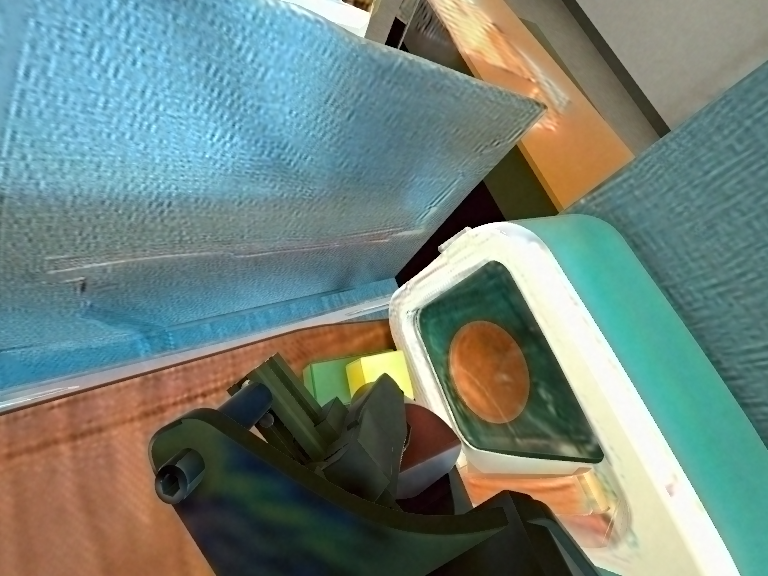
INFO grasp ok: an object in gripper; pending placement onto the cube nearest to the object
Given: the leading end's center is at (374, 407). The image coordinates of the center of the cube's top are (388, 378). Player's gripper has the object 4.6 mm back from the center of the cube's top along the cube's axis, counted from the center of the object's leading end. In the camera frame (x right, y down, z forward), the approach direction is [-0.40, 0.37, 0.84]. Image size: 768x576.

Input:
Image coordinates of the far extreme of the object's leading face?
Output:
(399, 404)

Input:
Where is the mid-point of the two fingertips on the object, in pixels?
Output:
(399, 438)

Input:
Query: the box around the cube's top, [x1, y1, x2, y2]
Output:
[359, 349, 415, 412]

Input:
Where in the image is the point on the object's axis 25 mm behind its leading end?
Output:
(384, 418)

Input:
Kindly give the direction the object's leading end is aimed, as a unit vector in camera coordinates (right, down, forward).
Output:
[-0.20, 0.19, 0.96]

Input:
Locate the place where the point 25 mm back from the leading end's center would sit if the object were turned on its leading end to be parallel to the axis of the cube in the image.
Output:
(394, 406)

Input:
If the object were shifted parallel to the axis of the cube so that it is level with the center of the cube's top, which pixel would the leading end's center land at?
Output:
(371, 407)

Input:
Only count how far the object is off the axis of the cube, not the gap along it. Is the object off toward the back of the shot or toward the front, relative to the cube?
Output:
Toward the front

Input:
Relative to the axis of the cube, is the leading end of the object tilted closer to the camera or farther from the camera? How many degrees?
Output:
14 degrees farther

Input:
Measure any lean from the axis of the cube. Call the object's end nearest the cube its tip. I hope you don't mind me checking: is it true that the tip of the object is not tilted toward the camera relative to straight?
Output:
Yes

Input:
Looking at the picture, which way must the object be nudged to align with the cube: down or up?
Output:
Up

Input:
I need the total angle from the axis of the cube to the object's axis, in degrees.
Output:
17

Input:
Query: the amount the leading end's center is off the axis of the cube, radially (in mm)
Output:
18.8
